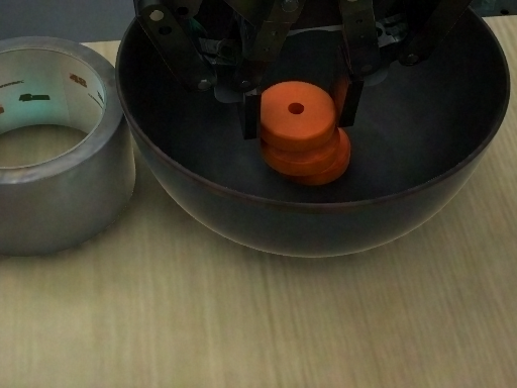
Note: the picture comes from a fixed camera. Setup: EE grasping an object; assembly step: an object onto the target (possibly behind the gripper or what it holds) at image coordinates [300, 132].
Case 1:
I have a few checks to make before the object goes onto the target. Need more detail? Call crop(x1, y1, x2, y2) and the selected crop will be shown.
crop(230, 40, 380, 190)
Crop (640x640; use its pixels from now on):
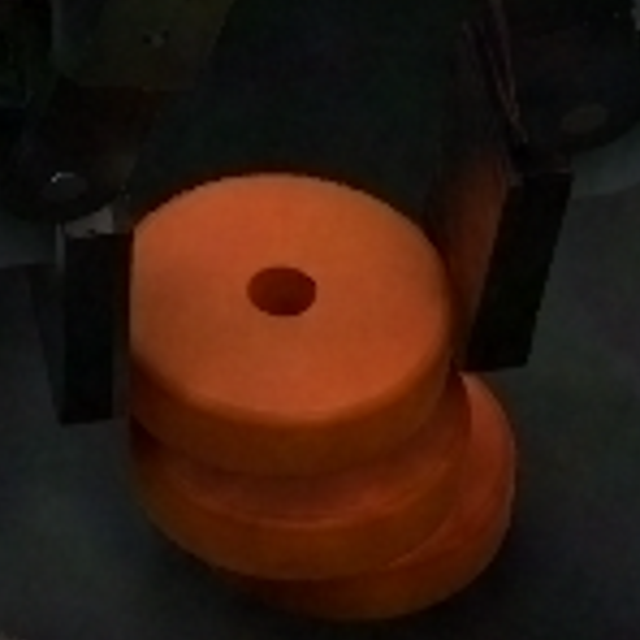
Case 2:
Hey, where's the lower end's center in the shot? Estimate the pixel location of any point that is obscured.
(276, 356)
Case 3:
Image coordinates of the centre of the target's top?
(301, 395)
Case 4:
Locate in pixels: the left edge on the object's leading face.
(106, 345)
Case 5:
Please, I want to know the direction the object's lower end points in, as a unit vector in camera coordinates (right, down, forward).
[-0.03, 0.63, 0.78]
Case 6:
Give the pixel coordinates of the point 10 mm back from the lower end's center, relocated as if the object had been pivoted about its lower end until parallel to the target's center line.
(280, 288)
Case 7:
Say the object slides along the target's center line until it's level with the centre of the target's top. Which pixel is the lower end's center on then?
(275, 381)
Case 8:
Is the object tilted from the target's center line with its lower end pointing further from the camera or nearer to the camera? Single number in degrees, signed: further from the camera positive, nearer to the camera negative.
+3.7
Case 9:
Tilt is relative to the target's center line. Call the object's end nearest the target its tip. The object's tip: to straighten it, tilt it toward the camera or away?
Toward, by 3.7°.
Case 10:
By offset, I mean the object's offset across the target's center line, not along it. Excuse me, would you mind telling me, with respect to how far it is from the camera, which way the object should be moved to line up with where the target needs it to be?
Nearer the camera
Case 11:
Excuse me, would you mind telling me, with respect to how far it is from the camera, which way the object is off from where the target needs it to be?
Too far from the camera
